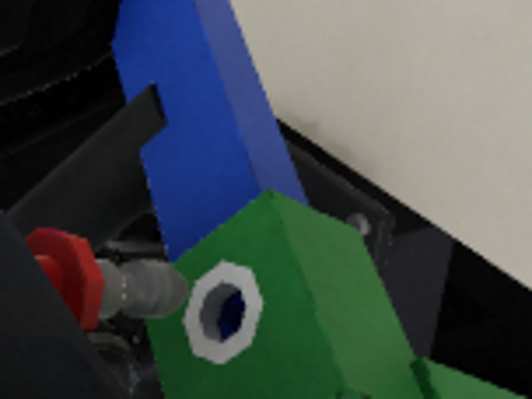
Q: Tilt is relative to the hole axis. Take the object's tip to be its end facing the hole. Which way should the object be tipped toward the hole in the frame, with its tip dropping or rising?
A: dropping
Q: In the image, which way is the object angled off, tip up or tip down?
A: Tip up
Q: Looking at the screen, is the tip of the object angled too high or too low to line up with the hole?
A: Too high
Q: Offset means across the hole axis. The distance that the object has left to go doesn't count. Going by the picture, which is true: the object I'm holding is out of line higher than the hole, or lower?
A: higher
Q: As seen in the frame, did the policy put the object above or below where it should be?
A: Above
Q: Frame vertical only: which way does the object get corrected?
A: Toward the bottom
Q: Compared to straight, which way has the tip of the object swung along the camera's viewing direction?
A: Away from the camera
